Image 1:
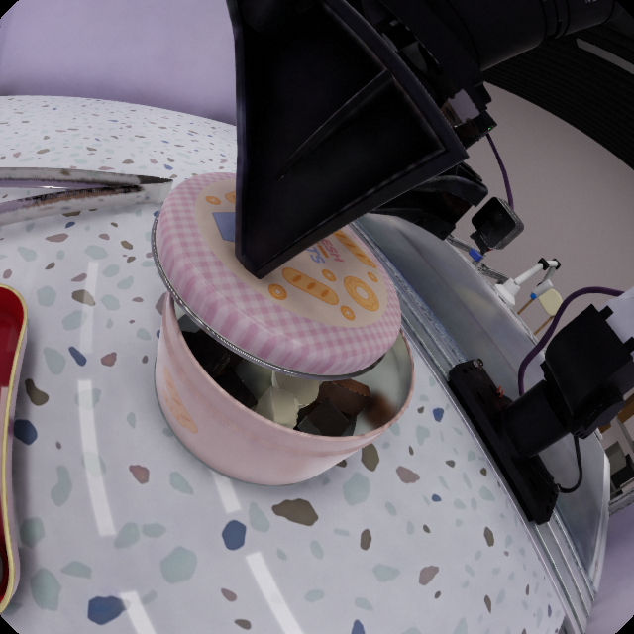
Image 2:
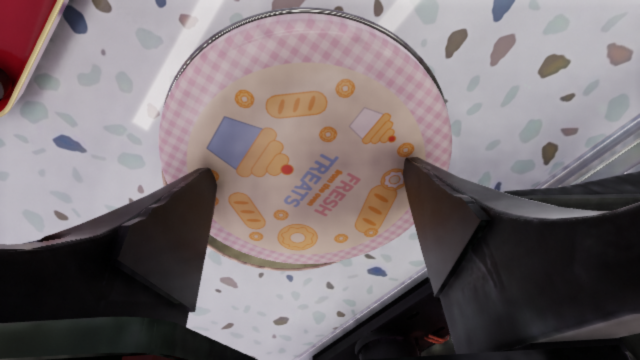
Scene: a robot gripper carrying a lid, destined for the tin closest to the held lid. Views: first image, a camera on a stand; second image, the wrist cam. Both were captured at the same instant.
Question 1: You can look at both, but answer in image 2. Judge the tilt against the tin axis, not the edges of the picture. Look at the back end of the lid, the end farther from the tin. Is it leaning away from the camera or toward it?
Away
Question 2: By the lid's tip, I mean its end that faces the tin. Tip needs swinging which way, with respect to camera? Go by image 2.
Away from the camera.
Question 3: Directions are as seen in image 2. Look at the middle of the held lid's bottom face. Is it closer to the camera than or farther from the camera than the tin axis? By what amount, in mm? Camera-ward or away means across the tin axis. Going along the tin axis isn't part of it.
closer, 25.8 mm
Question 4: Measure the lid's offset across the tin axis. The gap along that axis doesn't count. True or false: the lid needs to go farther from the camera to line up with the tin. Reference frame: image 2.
True
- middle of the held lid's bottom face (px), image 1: (285, 261)
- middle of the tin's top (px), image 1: (309, 311)
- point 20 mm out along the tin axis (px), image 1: (328, 281)
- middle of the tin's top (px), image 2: (285, 190)
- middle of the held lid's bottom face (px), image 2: (307, 159)
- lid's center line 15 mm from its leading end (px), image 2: (307, 177)
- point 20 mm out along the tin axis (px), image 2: (282, 213)
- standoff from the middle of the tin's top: 7.7 mm
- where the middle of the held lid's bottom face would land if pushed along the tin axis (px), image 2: (307, 151)
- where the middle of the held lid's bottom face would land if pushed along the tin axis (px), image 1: (279, 273)
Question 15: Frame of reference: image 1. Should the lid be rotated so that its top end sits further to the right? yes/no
no
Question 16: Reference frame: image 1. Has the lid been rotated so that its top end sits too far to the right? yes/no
yes
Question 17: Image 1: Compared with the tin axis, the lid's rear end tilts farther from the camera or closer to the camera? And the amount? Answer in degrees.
closer, 1°
